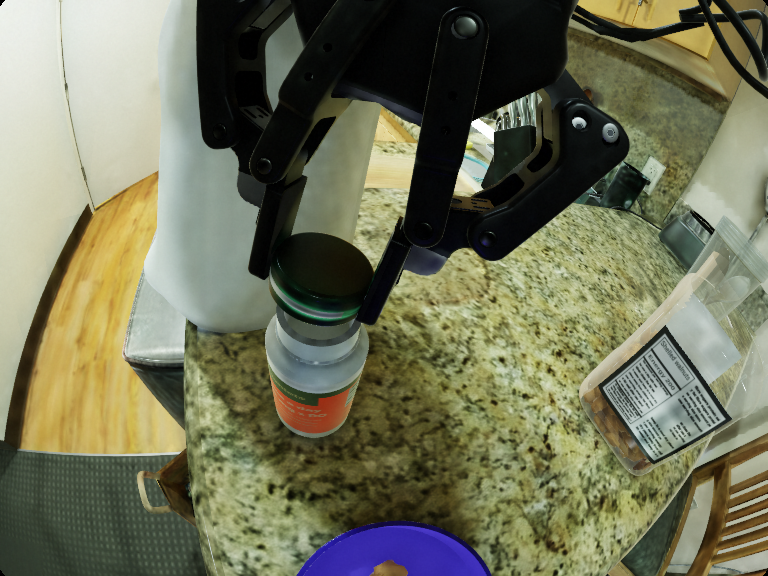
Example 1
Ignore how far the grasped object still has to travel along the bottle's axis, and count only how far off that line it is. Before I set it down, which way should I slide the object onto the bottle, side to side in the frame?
Right

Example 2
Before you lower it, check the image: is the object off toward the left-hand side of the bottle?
Yes

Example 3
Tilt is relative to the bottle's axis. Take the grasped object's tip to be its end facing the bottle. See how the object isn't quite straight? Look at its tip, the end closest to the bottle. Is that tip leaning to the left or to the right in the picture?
Left

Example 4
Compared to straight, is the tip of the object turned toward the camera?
Yes
